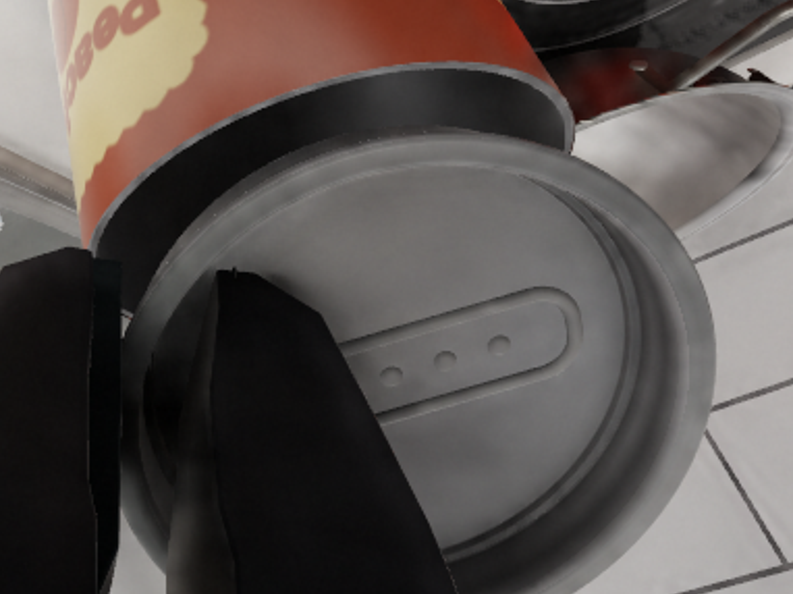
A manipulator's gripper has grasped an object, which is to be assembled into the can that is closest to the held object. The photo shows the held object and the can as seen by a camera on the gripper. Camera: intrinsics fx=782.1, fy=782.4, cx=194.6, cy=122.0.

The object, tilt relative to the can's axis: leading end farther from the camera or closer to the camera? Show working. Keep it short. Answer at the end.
If it were straight, the object would be seen about 75° from end-on
It's seen about 39° from end-on
Its tail end leans 75 - 39 = 36° closer to the camera, so its leading end points farther from the camera
So: Farther
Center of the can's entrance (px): [331, 226]
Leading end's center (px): [387, 368]
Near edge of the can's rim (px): [283, 99]
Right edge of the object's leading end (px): [636, 276]
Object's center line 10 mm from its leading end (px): [415, 425]
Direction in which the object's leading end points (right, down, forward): [-0.06, -0.31, 0.95]
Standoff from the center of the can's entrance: 19.4 mm
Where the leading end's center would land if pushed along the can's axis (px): [335, 227]
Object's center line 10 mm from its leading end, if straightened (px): [419, 455]
